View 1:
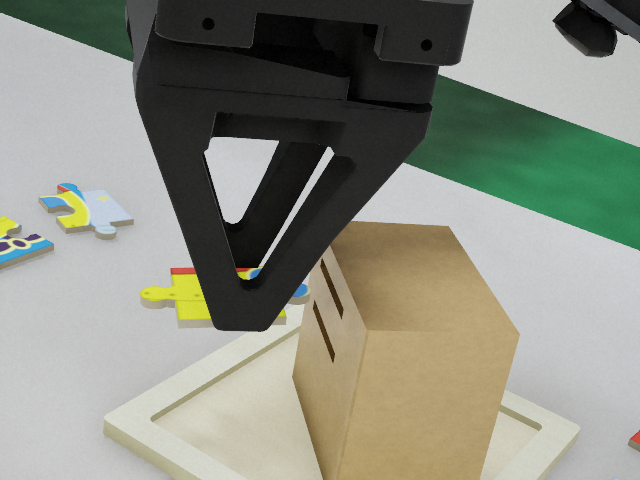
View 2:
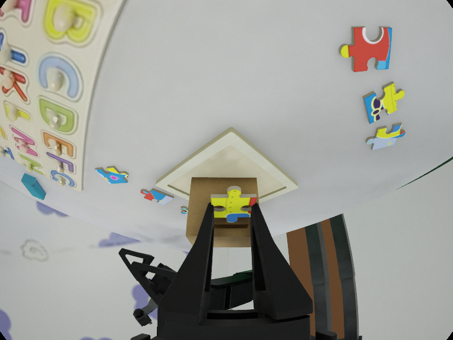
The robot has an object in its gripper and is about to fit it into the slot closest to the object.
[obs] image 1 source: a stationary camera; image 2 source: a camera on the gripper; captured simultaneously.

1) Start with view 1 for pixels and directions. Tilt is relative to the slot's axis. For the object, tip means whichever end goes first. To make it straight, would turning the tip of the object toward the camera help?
No
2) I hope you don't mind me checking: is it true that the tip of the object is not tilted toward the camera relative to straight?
No
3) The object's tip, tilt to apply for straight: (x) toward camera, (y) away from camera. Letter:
y
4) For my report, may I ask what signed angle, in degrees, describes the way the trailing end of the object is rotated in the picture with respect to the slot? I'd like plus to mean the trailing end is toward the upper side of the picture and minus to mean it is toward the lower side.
-3.6°
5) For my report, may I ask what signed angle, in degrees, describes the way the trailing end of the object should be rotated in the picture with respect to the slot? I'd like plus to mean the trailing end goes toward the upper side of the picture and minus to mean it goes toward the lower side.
+3.6°
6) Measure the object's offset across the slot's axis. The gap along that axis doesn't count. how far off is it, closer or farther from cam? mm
farther, 2 mm
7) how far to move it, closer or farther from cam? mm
closer, 2 mm
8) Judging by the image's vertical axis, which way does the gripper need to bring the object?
Up
